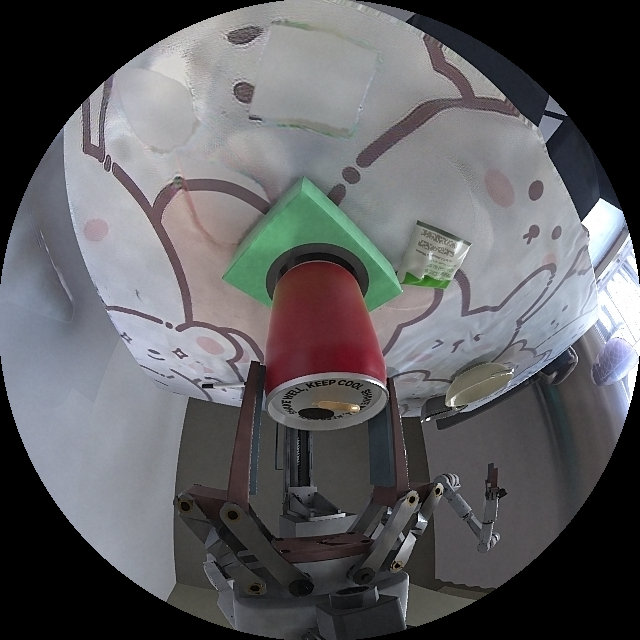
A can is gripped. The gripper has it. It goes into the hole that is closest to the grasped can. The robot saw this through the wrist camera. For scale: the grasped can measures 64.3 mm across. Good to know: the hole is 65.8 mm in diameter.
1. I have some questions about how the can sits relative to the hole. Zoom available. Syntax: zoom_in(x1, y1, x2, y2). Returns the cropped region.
zoom_in(180, 200, 440, 460)
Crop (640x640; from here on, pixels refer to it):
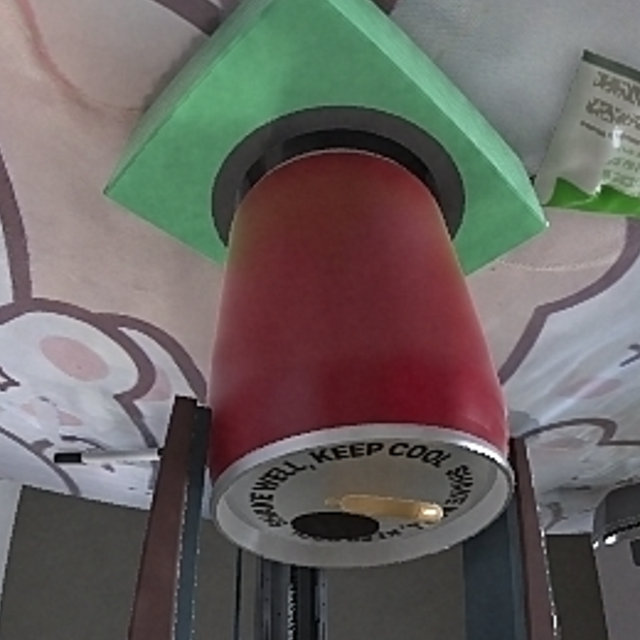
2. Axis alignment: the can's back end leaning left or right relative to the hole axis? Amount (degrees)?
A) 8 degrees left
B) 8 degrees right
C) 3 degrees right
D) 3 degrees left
C
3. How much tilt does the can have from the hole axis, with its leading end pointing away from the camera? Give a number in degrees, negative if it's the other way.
8
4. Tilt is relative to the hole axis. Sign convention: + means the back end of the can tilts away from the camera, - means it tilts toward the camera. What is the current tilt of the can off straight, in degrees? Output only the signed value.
-8
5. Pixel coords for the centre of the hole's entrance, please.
[338, 215]
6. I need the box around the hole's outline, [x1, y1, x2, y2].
[235, 128, 440, 283]
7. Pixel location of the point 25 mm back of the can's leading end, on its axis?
[342, 295]
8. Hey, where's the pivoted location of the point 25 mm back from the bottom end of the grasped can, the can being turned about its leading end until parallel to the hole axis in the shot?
[338, 304]
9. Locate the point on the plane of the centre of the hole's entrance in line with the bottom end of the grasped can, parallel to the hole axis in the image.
[336, 215]
